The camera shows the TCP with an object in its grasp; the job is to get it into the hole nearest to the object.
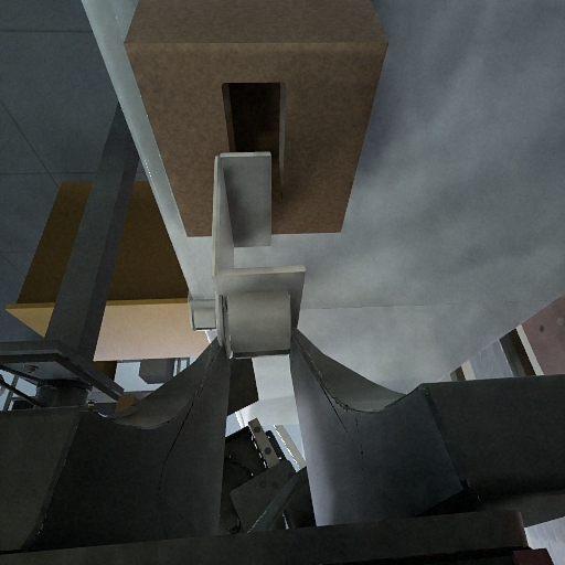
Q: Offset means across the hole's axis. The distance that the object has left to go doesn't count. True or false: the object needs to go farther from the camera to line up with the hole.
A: False
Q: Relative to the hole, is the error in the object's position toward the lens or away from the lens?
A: Away from the lens
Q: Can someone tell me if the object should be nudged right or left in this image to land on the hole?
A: It should be nudged right.
